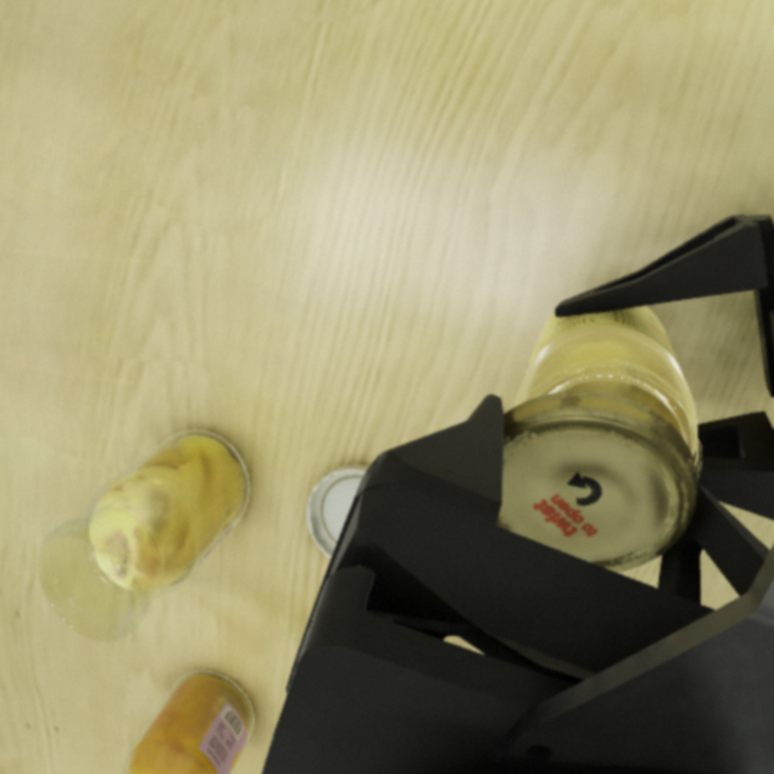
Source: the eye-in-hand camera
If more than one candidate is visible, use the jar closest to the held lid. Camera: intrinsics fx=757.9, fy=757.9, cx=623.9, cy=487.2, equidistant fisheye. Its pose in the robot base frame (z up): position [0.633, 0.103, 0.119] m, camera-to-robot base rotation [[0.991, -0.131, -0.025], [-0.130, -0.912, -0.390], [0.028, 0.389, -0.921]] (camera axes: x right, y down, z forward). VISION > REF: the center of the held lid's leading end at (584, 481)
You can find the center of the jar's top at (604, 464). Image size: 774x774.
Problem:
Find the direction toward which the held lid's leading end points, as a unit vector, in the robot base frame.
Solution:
[0.08, 0.33, -0.94]
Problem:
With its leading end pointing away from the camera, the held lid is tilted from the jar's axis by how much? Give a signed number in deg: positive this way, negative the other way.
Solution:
-20
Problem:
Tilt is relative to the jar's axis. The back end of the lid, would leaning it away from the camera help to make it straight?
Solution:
No
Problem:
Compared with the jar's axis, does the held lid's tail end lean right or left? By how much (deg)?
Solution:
Left, 2 degrees
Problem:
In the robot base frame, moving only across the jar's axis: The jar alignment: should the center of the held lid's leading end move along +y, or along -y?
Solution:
-y
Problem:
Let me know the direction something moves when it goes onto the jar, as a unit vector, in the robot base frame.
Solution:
[0.00, 0.00, -1.00]
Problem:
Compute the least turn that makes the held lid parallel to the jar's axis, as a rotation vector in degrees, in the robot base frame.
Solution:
[-19, 5, 0]
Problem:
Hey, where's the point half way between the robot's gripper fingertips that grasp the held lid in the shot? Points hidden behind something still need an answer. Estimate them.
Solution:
(589, 460)
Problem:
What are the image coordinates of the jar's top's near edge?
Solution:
(607, 370)
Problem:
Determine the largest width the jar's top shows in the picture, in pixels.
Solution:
190 px
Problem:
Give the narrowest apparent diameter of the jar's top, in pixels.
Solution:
176 px
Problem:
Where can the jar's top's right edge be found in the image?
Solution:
(700, 466)
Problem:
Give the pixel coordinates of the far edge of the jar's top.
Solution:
(602, 549)
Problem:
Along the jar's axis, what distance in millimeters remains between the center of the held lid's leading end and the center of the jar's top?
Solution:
12.1 mm
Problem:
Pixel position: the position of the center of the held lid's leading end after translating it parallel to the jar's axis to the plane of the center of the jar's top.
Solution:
(585, 463)
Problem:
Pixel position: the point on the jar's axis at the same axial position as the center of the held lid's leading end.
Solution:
(605, 481)
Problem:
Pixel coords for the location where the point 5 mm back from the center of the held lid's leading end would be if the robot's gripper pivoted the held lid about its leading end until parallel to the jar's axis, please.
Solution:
(584, 489)
